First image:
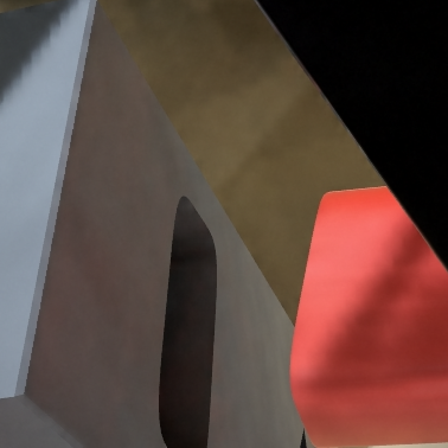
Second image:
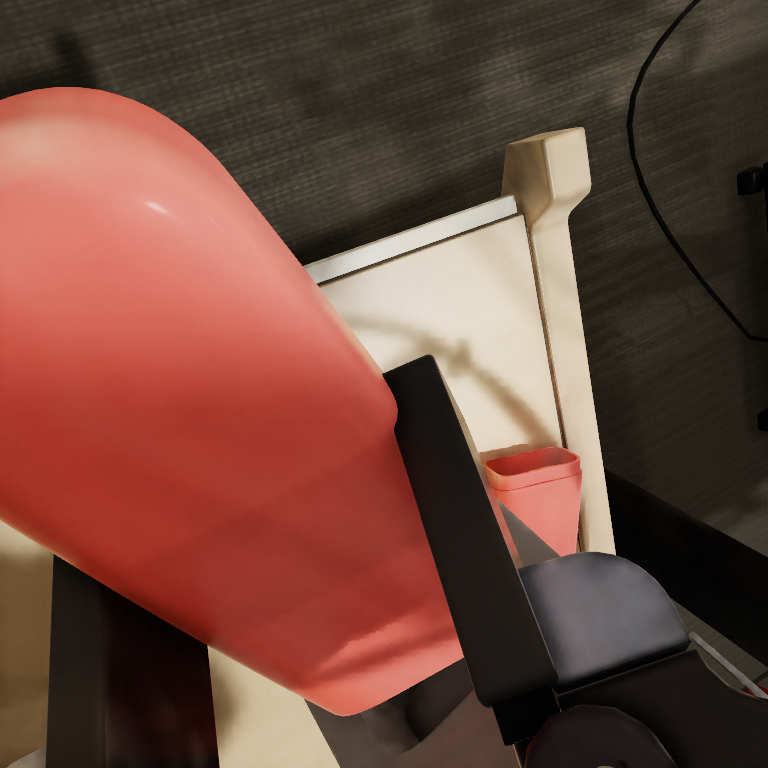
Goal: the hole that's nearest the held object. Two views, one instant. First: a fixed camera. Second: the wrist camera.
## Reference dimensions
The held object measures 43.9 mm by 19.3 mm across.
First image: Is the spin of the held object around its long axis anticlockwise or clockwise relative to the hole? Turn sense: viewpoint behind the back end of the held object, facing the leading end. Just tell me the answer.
clockwise
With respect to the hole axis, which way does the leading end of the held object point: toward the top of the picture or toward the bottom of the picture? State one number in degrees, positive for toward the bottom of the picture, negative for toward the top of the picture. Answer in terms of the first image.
-3
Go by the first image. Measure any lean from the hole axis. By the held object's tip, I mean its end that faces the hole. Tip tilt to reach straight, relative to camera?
3° toward the camera.
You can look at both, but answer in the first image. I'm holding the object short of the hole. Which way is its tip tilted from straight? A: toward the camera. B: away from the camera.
B
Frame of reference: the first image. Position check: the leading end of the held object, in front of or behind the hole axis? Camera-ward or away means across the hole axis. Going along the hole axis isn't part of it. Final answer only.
in front
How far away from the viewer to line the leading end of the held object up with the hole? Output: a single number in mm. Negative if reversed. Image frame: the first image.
4.7
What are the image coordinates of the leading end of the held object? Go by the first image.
(320, 310)
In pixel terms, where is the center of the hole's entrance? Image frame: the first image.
(191, 328)
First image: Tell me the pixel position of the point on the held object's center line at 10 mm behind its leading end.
(380, 305)
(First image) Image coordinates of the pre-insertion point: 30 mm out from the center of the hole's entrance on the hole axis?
(361, 304)
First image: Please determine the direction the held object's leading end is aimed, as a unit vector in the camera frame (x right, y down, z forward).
[-0.95, 0.13, 0.29]
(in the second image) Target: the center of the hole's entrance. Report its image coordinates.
(442, 649)
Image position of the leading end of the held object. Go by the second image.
(417, 626)
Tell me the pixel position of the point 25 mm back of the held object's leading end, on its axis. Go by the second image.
(365, 578)
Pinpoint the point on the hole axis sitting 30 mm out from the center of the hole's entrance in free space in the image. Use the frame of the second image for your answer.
(384, 610)
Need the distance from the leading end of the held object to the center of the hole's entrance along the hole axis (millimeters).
24.0 mm
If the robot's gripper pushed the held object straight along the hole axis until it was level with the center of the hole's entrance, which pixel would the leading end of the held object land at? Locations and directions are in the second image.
(460, 655)
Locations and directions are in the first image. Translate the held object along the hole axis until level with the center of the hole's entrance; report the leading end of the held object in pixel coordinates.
(181, 329)
